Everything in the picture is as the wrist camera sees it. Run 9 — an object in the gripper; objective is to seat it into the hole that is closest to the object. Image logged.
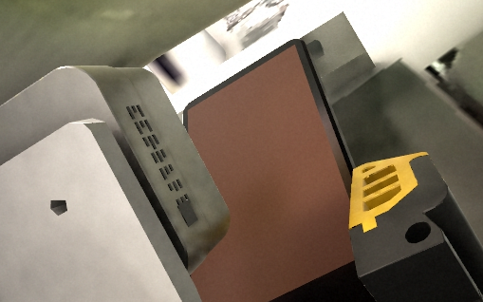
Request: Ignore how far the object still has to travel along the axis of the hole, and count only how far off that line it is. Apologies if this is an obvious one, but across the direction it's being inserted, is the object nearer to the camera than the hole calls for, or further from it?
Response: nearer

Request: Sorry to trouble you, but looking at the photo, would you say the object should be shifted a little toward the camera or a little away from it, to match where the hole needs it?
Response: away

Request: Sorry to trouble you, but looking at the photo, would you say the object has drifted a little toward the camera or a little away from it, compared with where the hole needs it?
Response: toward

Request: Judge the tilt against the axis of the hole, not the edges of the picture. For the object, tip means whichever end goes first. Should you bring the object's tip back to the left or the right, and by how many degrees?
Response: The right, 6.4°

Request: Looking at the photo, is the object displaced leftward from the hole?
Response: Yes

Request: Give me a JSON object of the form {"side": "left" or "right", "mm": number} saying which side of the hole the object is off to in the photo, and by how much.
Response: {"side": "left", "mm": 9.8}

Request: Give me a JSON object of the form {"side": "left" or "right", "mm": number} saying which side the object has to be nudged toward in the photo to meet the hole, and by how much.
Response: {"side": "right", "mm": 9.8}

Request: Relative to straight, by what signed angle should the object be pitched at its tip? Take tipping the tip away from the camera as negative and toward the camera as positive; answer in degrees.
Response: -10.6°

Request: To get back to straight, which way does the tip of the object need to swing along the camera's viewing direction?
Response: Away from the camera

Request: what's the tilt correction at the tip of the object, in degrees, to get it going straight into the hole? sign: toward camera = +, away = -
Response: -10.6°
